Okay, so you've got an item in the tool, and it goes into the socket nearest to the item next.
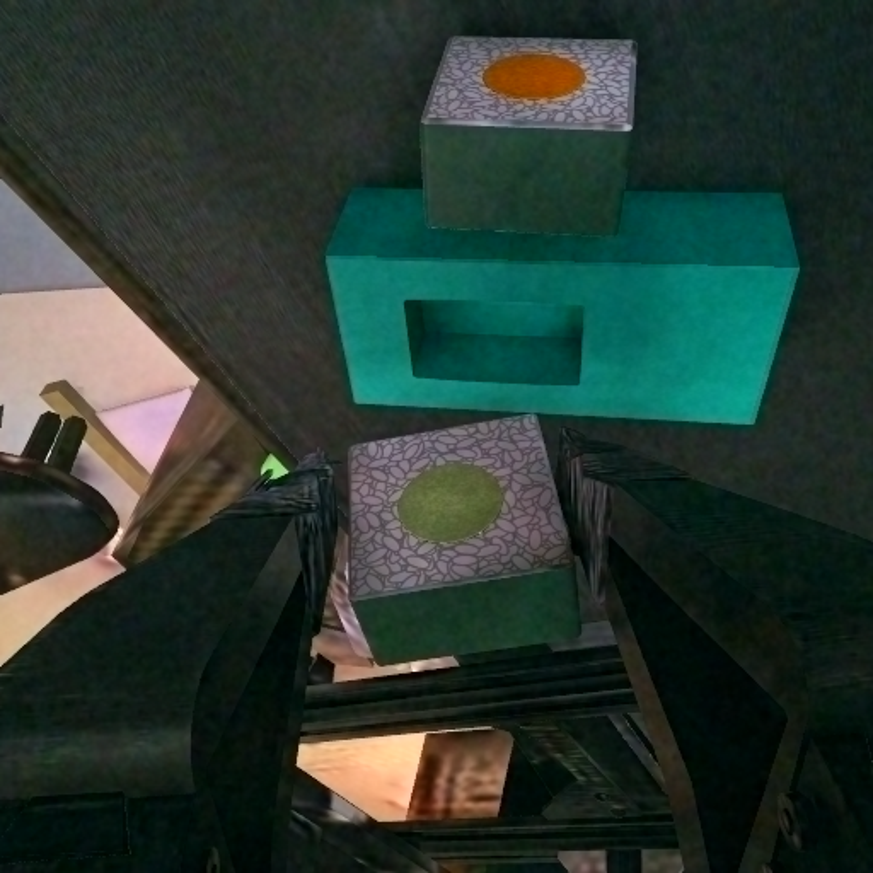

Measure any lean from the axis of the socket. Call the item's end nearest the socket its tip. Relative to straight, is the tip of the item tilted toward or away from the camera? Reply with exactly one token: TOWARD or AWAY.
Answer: AWAY
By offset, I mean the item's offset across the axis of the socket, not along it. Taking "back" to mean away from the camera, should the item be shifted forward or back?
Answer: forward
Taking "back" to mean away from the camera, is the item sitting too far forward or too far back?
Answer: too far back
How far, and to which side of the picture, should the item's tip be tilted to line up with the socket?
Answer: 12° to the right
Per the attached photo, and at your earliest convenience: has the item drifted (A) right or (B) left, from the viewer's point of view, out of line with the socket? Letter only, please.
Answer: B
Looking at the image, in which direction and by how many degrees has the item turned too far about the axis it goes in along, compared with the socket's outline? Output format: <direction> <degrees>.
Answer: counterclockwise 6
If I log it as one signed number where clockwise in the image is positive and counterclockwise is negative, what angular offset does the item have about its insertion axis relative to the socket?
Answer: -6°
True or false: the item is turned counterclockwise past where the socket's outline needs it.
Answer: True
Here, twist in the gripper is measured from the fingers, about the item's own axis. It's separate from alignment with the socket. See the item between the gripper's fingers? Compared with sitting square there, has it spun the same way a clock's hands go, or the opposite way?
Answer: It has spun the opposite way to a clock's hands, by 8°.
